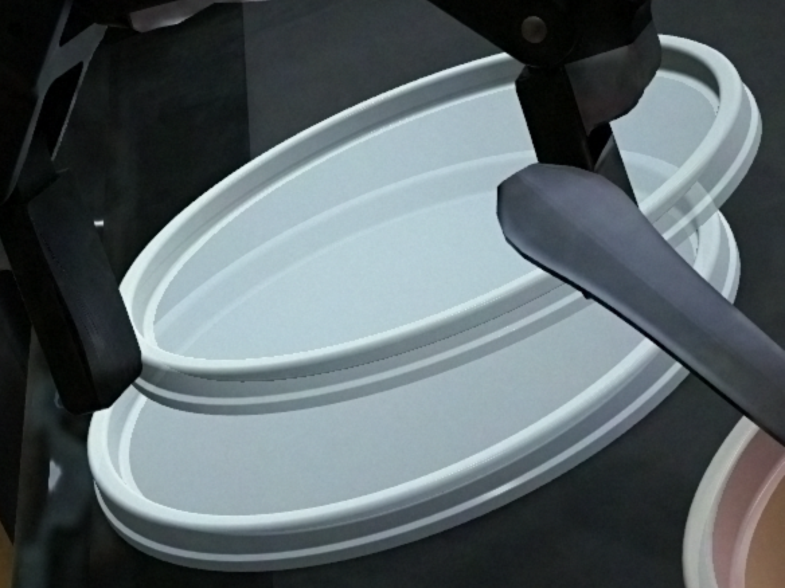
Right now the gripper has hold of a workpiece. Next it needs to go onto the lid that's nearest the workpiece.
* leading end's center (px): (435, 231)
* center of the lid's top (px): (395, 324)
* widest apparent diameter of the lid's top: 680 px
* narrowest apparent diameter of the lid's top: 293 px
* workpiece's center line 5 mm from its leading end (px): (425, 207)
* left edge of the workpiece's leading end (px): (122, 364)
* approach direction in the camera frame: [0.38, 0.82, 0.42]
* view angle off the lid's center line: 64.3°
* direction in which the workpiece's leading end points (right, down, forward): [0.38, 0.85, 0.37]
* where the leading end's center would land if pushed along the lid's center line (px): (452, 270)
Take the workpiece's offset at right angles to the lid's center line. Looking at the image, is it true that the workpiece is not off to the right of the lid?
No
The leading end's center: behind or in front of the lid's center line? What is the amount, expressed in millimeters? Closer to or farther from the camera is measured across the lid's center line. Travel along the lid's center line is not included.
behind, 11 mm
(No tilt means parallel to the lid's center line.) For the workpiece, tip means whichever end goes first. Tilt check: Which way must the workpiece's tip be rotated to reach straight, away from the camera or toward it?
The tip must be rotated 3.6° away from the camera.
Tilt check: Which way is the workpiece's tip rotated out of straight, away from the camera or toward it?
The tip is rotated 3.6° toward the camera.
